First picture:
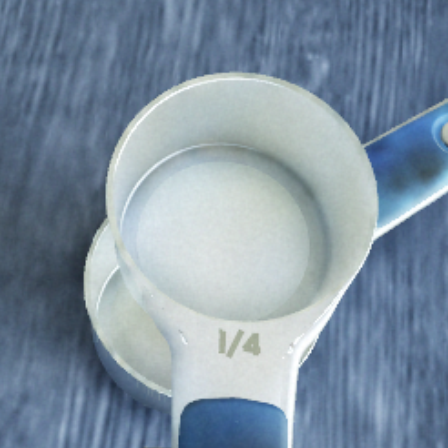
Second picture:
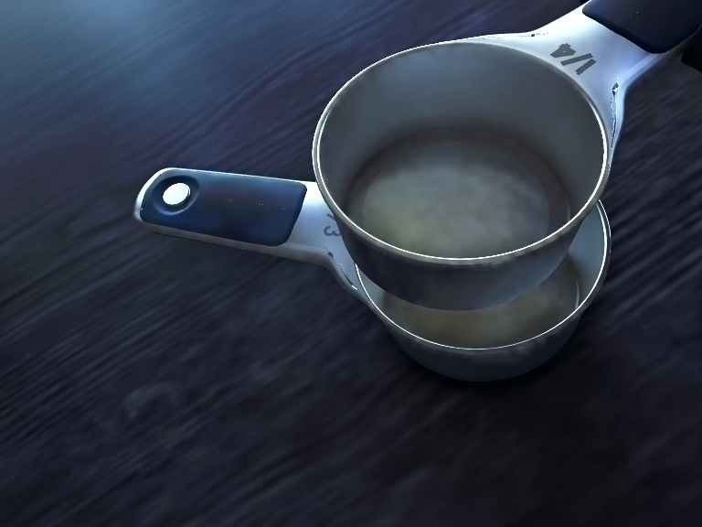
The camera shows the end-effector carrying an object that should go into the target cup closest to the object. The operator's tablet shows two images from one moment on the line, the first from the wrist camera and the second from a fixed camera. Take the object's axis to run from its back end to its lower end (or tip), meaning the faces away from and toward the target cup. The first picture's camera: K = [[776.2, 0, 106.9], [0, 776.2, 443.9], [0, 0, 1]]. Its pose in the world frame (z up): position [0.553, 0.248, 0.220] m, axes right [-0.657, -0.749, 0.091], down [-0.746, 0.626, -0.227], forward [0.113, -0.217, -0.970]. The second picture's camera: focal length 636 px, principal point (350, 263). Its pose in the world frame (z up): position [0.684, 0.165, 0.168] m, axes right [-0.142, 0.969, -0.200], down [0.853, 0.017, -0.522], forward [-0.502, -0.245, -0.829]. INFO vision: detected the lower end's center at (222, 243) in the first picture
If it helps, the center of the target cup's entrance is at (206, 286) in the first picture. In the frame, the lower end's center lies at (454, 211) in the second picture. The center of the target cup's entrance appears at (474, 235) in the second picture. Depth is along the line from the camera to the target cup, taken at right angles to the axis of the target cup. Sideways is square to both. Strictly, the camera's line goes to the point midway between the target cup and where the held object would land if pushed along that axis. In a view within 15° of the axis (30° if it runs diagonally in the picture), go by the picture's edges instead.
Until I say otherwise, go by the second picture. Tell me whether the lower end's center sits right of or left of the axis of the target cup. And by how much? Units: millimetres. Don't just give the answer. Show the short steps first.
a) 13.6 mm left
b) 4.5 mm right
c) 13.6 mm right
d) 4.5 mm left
Lower end at (454, 211), target cup at (474, 235)
Gap along the axis ≈ 14.5 mm
Pushed straight in, it lands at (457, 245)
Its miss has a component of 17.9 px left
Scale that way ≈ 3.95 px/mm
Offset = 17.9 / 3.95 = 4.5 mm
So: d

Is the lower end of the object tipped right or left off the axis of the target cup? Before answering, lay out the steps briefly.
Lower end at (454, 211)
20 mm back along its center line: (456, 155)
If it were straight, that would be at (447, 156)
The difference has a component of 8.8 px right
At about 4.79 px/mm, that's 8.8 / 4.79 = 1.8 mm
Its back end leans asin(1.8 / 20) = 5° that way, so its lower end points left
So: left

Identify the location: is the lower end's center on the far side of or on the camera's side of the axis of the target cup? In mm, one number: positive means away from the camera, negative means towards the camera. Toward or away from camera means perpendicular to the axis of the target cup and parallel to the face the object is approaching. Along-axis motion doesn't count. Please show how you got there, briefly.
The second picture: lower end at (454, 211), target cup at (474, 235)
The first picture: lower end at (222, 243), target cup at (206, 286)
Let g be the gap along the axis, d the offset away from the second picture's camera, and s the offset to the right in the second picture
s ≈ -4.5 mm
In the second picture it looks 6.0 mm out along the axis: 0.56 g + 0.83 d + 0.02 s = 6.0
In the first picture it looks -1.2 mm across the axis (right is positive): 0.96 d - 0.26 s = -1.2
Solving: g = 14.5 mm, d = -2.5 mm
So: -2.5
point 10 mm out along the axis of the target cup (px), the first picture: (214, 269)
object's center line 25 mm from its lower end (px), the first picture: (243, 196)
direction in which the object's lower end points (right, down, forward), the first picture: [-0.03, 0.16, 0.99]
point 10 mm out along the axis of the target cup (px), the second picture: (473, 212)
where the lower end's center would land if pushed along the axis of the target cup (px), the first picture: (210, 268)
